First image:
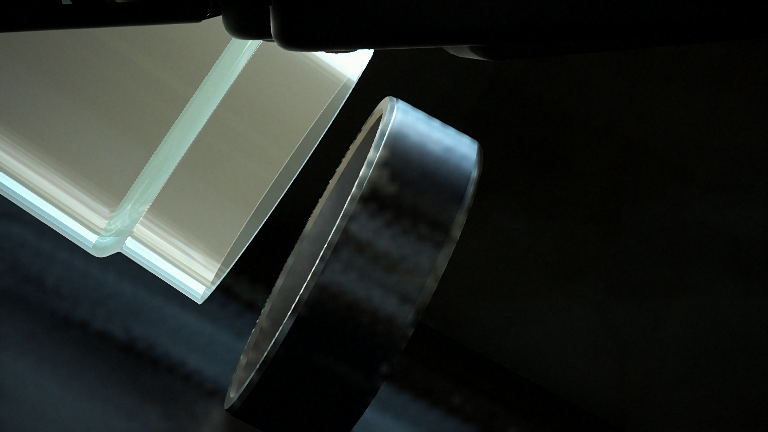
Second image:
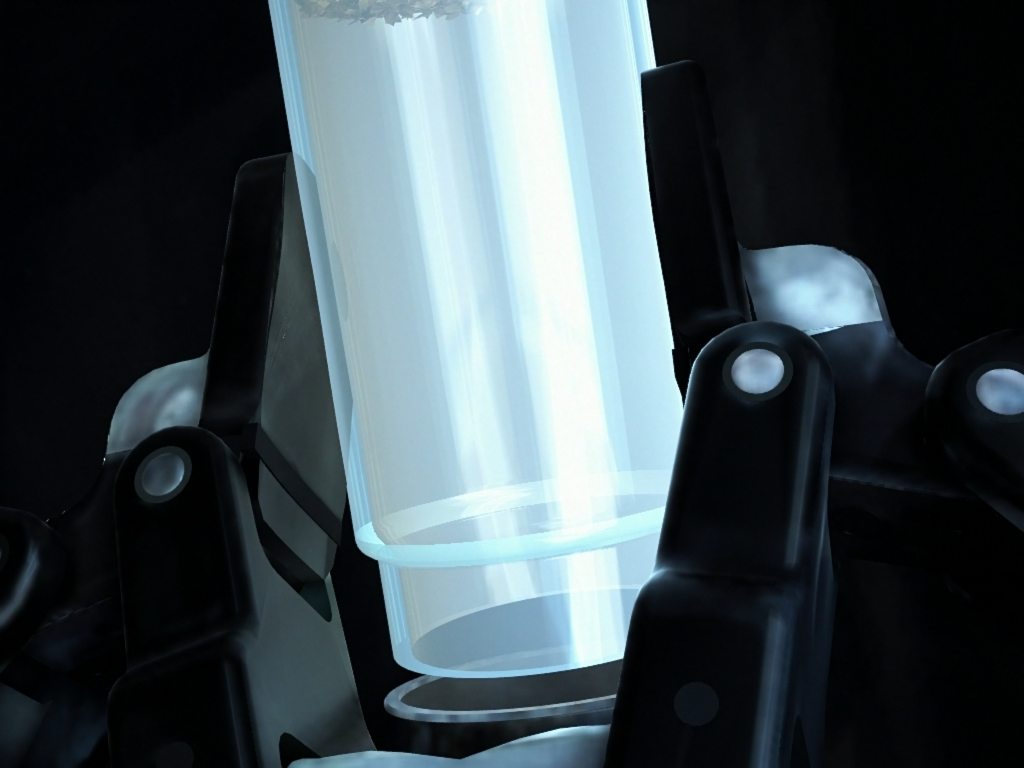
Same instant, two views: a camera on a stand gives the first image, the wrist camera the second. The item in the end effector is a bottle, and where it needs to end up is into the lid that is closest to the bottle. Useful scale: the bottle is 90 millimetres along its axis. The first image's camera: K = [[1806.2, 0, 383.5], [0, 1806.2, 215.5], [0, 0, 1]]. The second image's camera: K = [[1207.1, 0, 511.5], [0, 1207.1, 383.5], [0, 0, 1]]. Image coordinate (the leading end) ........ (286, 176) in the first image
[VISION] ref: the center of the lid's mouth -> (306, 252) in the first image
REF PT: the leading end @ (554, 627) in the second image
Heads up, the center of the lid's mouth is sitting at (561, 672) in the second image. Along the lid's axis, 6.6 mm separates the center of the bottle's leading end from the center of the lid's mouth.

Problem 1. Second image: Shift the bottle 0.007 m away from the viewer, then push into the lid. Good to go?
No. Tilt the bottle's rear end 6 degrees away from the viewer, pivoting on its leading end. Then make that move, and slide it straight in.
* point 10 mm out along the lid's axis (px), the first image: (235, 214)
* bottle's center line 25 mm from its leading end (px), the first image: (118, 60)
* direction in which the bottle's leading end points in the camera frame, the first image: [0.82, 0.56, 0.11]
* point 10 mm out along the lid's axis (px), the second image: (549, 592)
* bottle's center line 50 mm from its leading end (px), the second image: (487, 207)
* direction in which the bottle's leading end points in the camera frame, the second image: [0.16, 0.99, 0.04]
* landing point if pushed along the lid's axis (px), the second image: (562, 683)
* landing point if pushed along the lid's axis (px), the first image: (333, 200)
